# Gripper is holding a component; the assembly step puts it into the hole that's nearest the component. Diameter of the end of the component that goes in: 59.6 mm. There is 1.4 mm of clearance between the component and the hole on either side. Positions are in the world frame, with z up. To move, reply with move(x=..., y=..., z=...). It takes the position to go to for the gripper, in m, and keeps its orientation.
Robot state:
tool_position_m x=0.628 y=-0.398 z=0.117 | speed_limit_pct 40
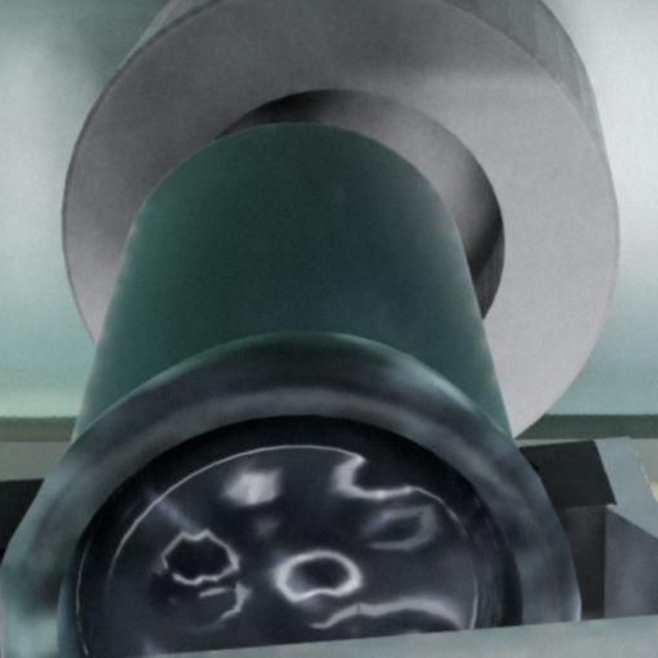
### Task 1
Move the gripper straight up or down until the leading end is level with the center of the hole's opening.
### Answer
move(x=0.628, y=-0.398, z=0.095)
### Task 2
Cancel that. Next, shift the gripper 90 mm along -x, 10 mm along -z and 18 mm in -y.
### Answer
move(x=0.538, y=-0.416, z=0.107)
